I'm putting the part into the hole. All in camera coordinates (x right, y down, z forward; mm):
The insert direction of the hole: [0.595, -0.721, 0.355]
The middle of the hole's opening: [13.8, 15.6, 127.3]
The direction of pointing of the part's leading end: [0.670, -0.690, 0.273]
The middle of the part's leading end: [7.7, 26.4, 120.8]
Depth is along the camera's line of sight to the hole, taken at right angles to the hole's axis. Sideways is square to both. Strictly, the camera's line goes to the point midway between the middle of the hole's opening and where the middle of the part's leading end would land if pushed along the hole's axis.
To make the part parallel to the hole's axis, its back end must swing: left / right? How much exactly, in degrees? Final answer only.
right, 5.3°
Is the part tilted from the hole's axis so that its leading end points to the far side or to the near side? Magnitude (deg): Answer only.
near side, 4.0°
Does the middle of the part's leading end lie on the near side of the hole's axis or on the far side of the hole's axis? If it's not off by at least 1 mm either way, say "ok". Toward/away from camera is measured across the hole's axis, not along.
near side
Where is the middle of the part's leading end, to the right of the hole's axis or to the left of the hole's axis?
right
